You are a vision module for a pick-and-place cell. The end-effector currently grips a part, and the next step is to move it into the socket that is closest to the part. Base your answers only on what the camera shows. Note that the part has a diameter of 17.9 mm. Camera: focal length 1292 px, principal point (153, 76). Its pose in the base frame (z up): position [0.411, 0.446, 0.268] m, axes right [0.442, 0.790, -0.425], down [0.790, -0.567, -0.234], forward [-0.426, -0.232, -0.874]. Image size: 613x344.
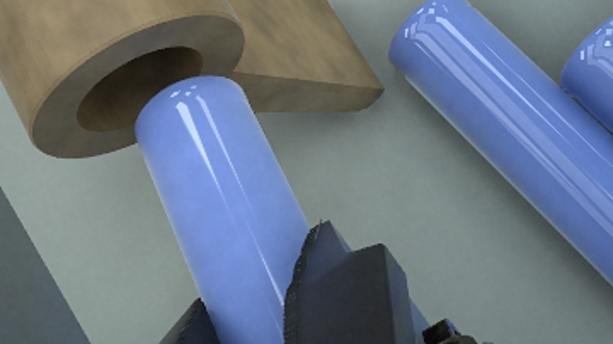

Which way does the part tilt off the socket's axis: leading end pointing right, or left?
right

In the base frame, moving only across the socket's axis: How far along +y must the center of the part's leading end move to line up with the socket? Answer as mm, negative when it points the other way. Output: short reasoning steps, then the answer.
Move right ≈ -4.8 mm, along [0.00, 0.97, -0.26]
Move to the far side ≈ -3.0 mm, along [0.00, -0.26, -0.97]
y: -4.8 × 0.97 + -3.0 × -0.26 = -3.9 mm
=> -3.9

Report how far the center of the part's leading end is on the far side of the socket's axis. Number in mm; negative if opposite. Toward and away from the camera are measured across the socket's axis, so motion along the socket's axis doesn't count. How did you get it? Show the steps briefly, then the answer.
Leading end at (188, 112), socket at (140, 90)
Gap along the axis ≈ 5.7 mm
Pushed straight in, it lands at (171, 82)
Its miss has a component of 8.2 px to the far side
Scale that way ≈ 2.72 px/mm
Offset = 8.2 / 2.72 = 3.0 mm
=> 3.0

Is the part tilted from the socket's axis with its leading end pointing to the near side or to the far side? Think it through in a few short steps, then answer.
If it were straight, the part would be seen about 67° from end-on
It's seen about 53° from end-on
Its back end leans 67 - 53 = 14° to the near side, so its leading end points to the far side
=> far side

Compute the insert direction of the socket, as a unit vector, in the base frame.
[-1.00, 0.00, 0.00]

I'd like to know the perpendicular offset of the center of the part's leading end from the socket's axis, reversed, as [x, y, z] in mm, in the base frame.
[0.0, -3.8, 4.2]

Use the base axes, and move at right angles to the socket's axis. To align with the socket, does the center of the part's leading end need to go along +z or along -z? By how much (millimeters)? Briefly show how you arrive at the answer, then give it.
Move right ≈ -4.8 mm, along [0.00, 0.97, -0.26]
Move to the far side ≈ -3.0 mm, along [0.00, -0.26, -0.97]
z: -4.8 × -0.26 + -3.0 × -0.97 = 4.2 mm
=> +z, 4.2 mm

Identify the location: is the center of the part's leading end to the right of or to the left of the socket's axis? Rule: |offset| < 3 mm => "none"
right

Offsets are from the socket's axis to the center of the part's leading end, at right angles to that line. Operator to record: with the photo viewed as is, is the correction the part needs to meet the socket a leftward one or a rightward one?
Leftward
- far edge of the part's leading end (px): (203, 142)
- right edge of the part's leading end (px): (241, 86)
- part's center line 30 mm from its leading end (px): (259, 270)
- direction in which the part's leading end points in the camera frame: [-0.31, -0.72, 0.62]
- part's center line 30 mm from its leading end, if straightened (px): (282, 279)
